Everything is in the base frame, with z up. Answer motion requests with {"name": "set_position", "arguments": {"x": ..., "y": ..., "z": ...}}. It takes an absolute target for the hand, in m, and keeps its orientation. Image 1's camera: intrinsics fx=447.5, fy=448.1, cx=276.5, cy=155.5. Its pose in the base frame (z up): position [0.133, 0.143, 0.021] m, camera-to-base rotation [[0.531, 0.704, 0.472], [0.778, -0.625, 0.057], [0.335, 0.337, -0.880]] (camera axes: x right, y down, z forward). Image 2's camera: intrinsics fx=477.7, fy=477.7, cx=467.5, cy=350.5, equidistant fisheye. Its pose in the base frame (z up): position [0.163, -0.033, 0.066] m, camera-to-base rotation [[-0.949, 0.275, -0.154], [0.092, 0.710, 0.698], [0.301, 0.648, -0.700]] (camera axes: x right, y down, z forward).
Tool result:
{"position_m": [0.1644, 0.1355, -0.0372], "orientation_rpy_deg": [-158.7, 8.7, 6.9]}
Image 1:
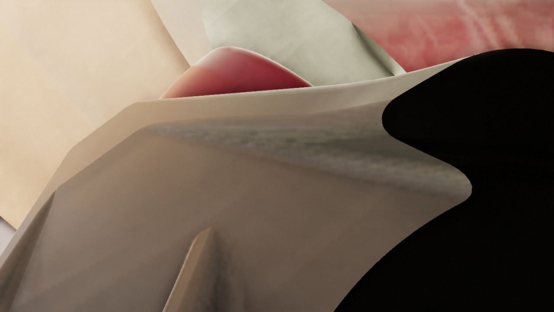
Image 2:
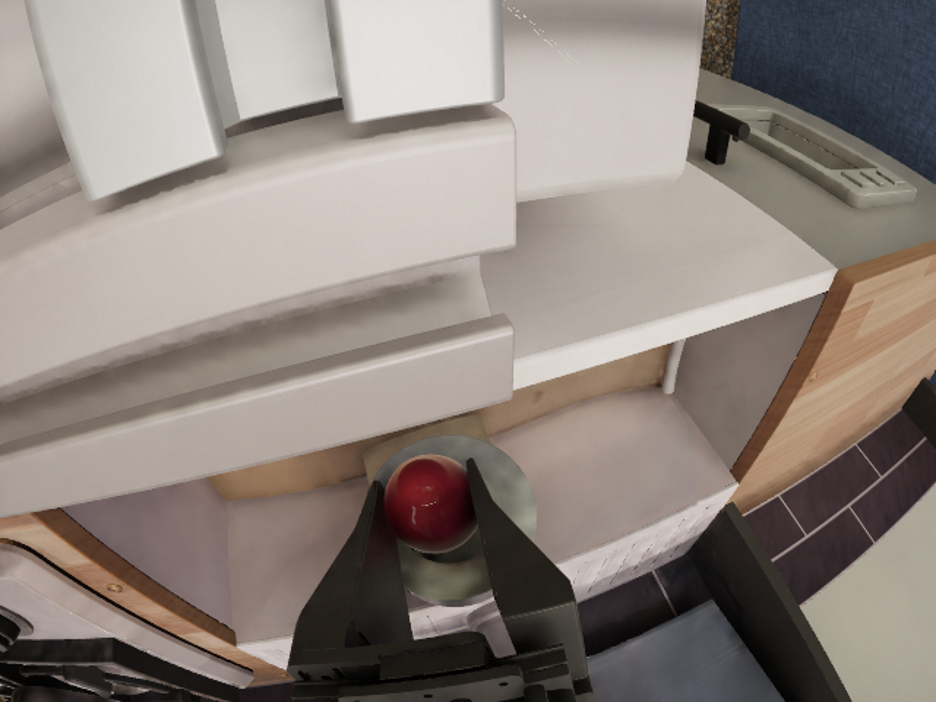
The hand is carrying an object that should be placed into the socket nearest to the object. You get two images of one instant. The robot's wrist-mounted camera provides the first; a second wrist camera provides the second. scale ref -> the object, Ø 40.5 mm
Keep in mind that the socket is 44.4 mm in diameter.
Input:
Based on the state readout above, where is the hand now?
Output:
[0.1644, 0.1355, -0.0372]

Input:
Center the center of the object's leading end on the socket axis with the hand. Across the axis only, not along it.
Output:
{"name": "set_position", "arguments": {"x": 0.1596, "y": 0.1362, "z": -0.0339}}

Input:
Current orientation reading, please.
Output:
[-158.7, 8.7, 6.9]

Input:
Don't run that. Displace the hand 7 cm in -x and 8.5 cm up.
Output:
{"name": "set_position", "arguments": {"x": 0.0944, "y": 0.1355, "z": 0.0478}}
